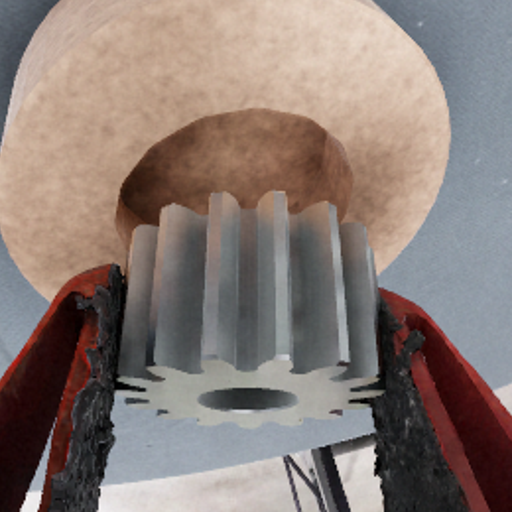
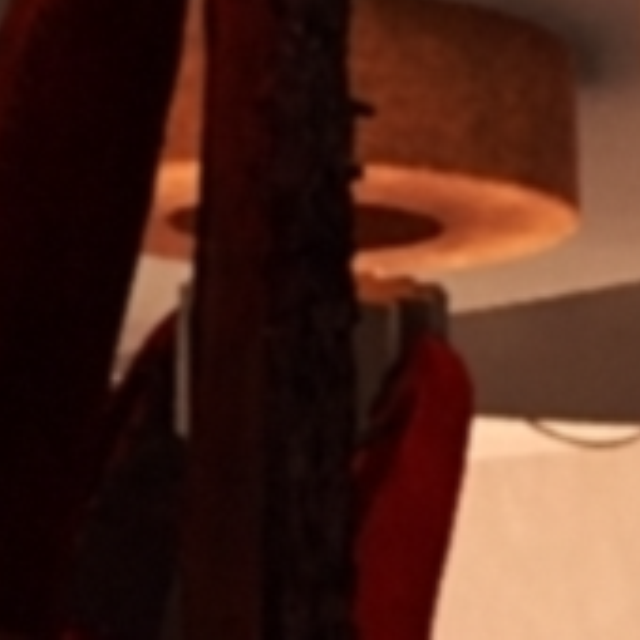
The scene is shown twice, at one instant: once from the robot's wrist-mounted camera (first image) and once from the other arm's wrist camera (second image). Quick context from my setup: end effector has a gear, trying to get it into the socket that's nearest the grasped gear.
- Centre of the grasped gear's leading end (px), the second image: [314, 286]

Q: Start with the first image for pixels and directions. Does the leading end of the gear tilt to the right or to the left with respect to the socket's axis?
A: Right

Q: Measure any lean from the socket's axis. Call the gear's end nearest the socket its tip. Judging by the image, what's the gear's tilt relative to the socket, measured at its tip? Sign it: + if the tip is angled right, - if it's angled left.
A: 15°
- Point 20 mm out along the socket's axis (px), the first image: [264, 296]
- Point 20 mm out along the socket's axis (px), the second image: [300, 346]
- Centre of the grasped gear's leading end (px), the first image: [250, 258]

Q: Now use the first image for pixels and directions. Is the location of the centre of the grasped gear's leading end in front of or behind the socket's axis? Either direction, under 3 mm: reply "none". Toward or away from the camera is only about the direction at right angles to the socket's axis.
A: none

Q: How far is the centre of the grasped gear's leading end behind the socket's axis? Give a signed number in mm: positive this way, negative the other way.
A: +2.4

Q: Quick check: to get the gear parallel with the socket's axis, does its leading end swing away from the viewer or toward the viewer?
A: Away

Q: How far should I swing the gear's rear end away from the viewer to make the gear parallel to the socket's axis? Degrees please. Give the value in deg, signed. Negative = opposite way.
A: -10
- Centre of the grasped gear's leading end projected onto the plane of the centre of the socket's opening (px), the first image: [238, 221]
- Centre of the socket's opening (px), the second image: [304, 227]
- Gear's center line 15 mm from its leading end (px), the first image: [249, 339]
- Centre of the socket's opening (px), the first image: [238, 211]
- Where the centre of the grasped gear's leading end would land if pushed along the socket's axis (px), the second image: [316, 229]

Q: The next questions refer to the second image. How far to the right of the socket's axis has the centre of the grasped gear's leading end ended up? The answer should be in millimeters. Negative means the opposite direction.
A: +1.8

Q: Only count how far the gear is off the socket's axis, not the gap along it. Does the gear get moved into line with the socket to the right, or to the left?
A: left
